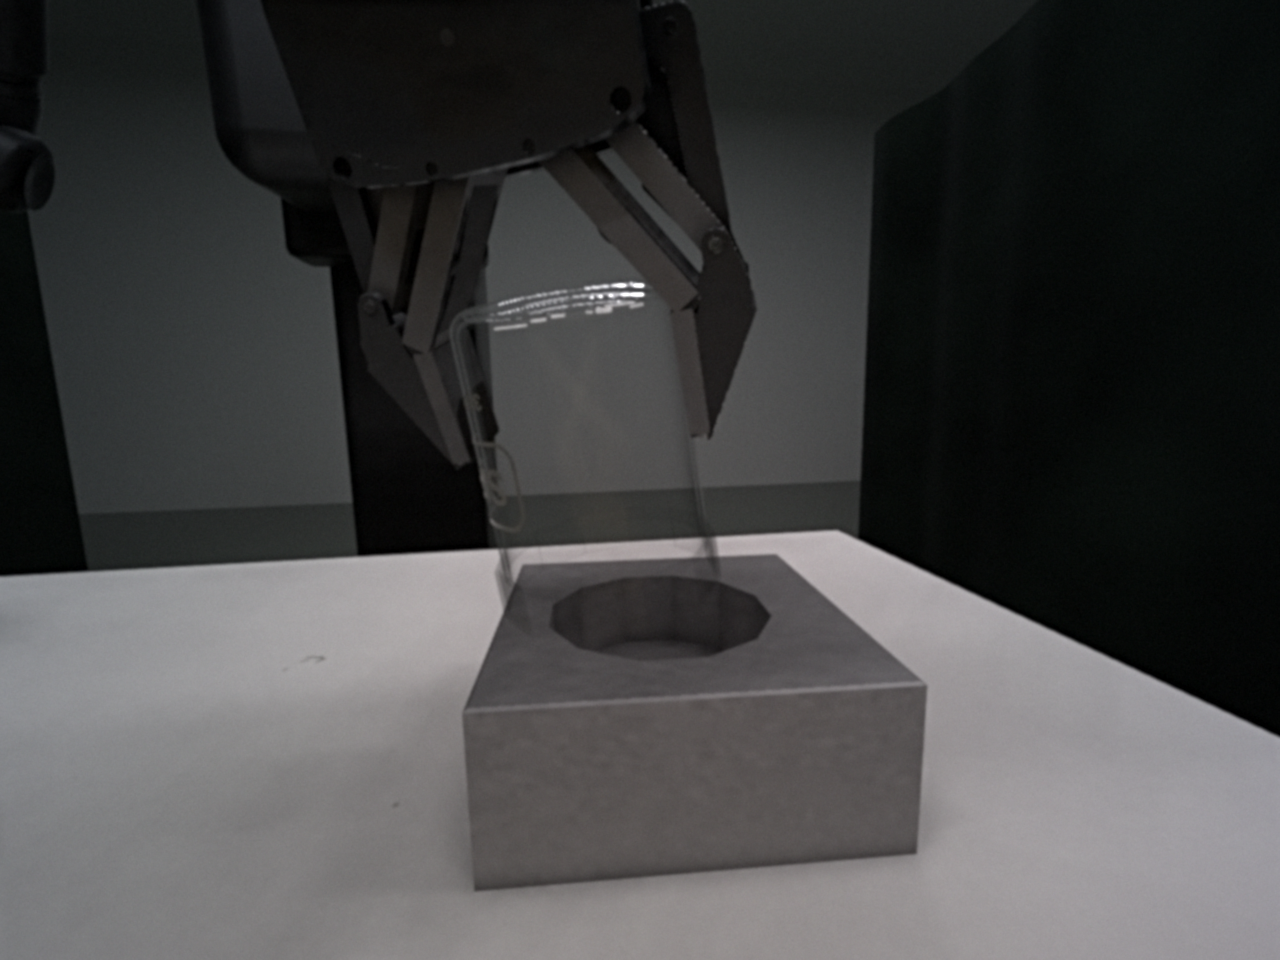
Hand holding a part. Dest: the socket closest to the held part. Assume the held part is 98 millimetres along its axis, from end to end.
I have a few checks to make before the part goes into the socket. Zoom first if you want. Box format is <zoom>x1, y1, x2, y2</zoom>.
<zoom>360, 260, 900, 800</zoom>
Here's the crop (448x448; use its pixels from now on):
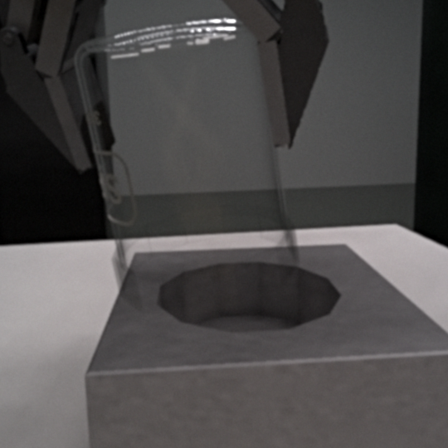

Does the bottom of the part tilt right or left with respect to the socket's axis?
right

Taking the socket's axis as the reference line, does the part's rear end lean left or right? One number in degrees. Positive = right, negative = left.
-8

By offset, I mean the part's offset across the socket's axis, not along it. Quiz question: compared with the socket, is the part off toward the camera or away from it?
Away from it
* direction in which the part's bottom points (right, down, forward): [0.15, 0.96, 0.25]
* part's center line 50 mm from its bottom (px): (189, 156)
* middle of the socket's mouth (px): (247, 290)
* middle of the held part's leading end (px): (209, 269)
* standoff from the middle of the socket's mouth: 8.4 mm
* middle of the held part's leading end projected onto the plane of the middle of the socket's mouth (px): (210, 288)

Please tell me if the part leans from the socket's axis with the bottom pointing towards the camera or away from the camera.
away

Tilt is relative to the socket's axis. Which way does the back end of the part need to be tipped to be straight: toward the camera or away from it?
The back end needs to be tipped away from the camera.
